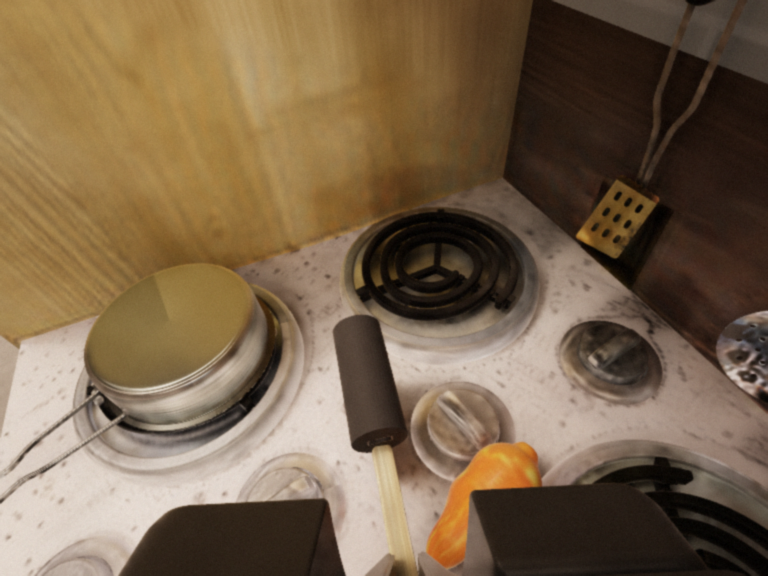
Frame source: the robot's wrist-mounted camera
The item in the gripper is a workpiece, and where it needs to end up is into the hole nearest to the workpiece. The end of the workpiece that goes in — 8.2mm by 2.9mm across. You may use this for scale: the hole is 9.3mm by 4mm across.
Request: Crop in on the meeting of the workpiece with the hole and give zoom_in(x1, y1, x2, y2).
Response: zoom_in(310, 420, 410, 520)
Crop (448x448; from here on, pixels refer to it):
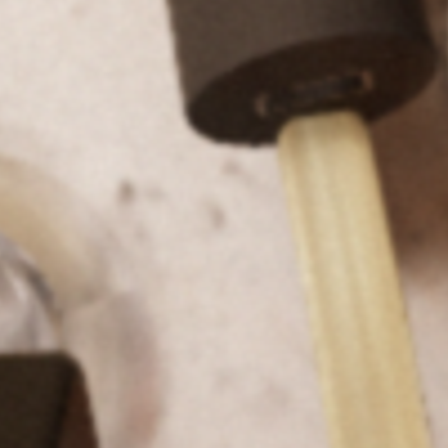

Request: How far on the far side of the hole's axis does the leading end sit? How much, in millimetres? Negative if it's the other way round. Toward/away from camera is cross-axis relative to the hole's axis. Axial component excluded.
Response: 5
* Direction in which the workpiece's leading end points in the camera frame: [-0.20, -0.74, 0.65]
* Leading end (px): (319, 121)
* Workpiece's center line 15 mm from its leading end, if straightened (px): (355, 293)
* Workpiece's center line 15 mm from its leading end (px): (353, 294)

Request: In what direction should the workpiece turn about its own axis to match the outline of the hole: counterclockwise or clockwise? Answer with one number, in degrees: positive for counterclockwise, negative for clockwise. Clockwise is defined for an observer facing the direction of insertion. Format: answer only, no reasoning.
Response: 10

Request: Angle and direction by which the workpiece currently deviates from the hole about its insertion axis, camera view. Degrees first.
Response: 10° clockwise
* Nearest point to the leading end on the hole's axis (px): (315, 100)
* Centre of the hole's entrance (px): (313, 92)

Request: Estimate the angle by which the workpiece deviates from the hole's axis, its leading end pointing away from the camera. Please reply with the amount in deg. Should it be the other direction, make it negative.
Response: 0
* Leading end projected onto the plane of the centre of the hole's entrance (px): (317, 113)
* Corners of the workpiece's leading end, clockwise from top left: (277, 121), (364, 108), (360, 120), (274, 134)
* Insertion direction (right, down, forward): [-0.21, -0.73, 0.65]
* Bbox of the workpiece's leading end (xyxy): [274, 108, 364, 134]
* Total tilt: 1 degree
